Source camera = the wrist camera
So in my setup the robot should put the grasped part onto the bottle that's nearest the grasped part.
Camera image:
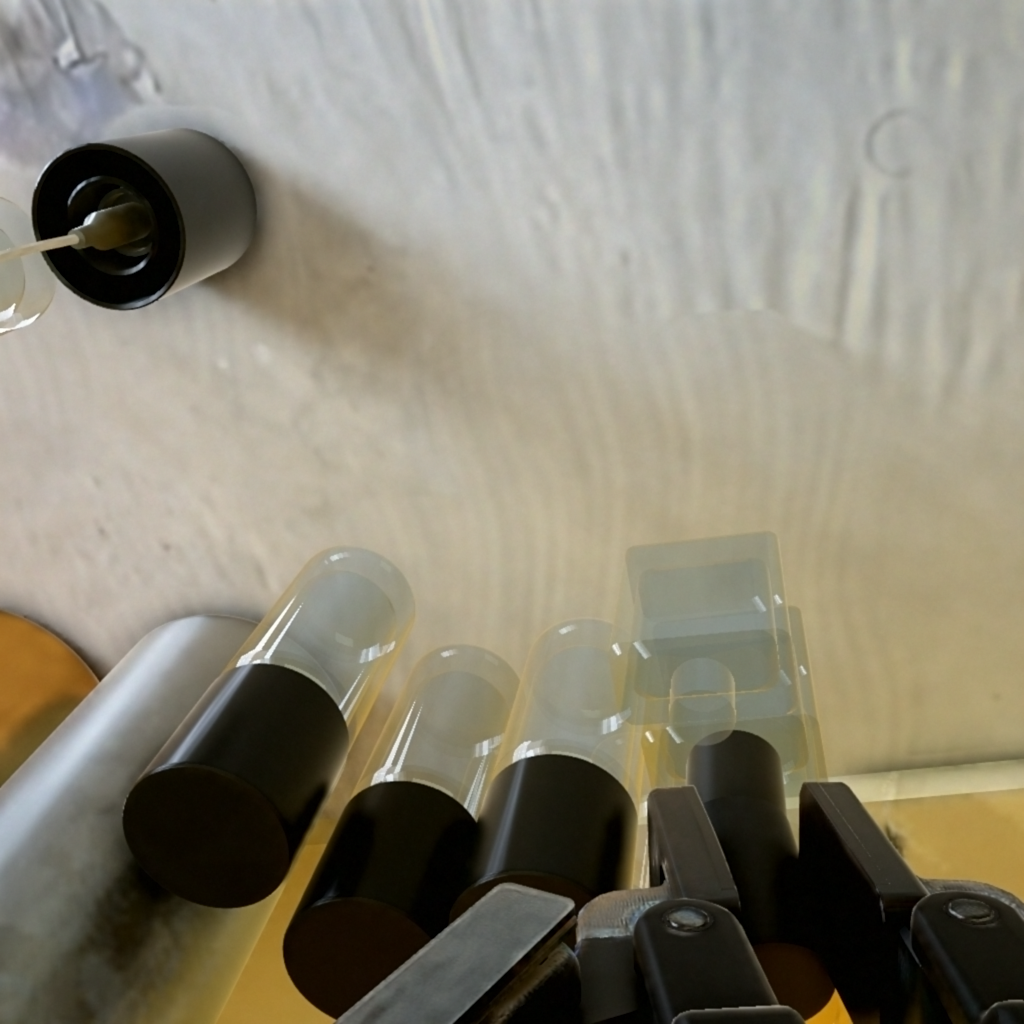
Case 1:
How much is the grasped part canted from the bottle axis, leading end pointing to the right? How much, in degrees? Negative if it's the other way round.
-10
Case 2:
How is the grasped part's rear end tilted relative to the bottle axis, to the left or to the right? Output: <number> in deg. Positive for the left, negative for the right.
-10
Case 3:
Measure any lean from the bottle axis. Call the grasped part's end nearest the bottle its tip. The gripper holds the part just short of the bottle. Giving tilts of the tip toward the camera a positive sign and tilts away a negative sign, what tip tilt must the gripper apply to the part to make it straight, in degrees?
-7°
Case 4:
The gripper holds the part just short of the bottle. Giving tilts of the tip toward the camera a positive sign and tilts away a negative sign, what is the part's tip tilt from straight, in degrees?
+7°
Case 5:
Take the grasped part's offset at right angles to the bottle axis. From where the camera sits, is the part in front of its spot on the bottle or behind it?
behind
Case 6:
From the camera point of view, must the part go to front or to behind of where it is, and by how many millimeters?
To front, 0.7 mm
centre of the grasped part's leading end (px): [731, 840]
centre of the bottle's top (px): [702, 717]
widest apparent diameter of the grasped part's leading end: 121 px
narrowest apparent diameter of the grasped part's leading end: 86 px
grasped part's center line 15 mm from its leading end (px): [750, 916]
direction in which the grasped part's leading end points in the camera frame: [-0.01, -0.49, 0.87]
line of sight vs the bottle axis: 34°
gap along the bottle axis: 33.4 mm
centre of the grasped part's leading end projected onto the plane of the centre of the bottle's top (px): [729, 722]
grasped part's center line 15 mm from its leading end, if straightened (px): [732, 907]
